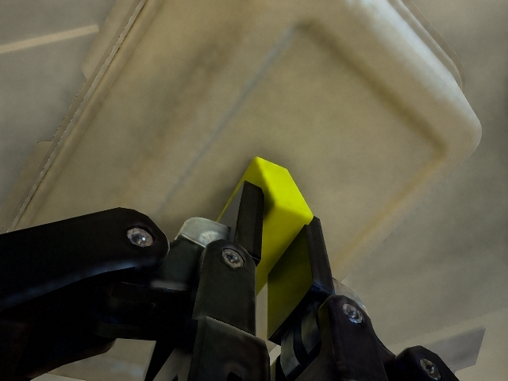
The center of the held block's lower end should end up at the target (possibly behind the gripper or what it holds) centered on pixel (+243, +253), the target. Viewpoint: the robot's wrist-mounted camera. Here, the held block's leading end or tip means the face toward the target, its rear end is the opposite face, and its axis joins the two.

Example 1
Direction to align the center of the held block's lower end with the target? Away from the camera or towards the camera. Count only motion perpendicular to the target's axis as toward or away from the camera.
away

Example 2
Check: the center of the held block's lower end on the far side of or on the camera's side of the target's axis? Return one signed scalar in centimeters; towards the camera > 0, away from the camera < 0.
1.89

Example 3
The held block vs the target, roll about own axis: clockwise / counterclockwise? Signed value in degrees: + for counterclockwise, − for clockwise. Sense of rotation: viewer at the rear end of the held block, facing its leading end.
8.6

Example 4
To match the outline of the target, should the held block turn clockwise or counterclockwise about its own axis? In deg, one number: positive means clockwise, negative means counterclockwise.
8.6

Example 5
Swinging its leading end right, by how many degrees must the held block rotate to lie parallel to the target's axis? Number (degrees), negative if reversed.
-1.0

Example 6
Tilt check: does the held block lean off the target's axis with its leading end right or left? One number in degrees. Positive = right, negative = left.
1.0

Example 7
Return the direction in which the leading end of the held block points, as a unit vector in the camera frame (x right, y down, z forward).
[-0.21, -0.54, 0.82]

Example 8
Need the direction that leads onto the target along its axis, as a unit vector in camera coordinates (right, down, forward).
[-0.22, -0.53, 0.82]

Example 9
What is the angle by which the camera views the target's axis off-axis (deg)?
43.1°

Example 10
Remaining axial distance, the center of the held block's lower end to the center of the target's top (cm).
0.35 cm

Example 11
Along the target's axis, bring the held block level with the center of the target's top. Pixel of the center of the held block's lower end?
(230, 219)
